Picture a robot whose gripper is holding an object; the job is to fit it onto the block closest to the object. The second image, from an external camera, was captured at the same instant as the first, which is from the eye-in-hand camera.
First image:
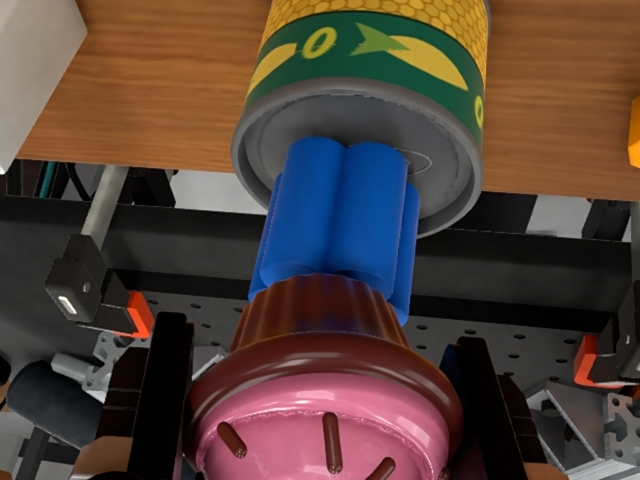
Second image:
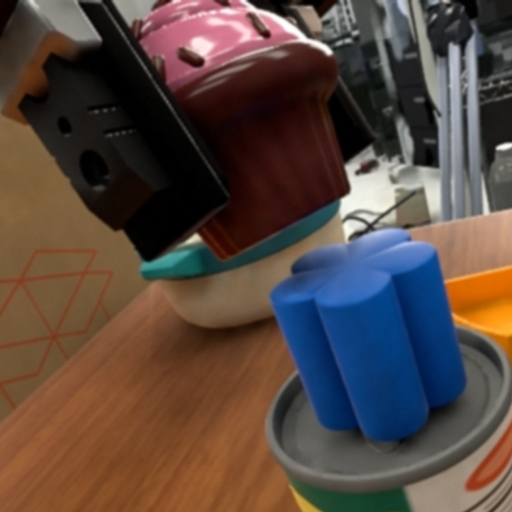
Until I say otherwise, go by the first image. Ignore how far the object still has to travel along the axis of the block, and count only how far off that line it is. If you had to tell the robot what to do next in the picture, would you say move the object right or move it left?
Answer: I'd say move it right.
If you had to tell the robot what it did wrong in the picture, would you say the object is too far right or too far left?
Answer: I'd say it's too far left.
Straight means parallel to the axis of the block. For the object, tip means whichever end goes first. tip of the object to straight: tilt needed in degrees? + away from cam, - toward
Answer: -17°
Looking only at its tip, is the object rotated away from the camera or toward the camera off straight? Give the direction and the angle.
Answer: Away from the camera, 17°
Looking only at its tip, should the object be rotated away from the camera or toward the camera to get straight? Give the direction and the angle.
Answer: Toward the camera, 17°
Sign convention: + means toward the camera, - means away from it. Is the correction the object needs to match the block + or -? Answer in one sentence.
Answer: The correction is -.
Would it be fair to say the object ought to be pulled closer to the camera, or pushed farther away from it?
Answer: pushed
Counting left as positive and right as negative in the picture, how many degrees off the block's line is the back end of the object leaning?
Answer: -9°
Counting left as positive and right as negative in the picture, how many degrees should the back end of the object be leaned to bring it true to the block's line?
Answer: 9°
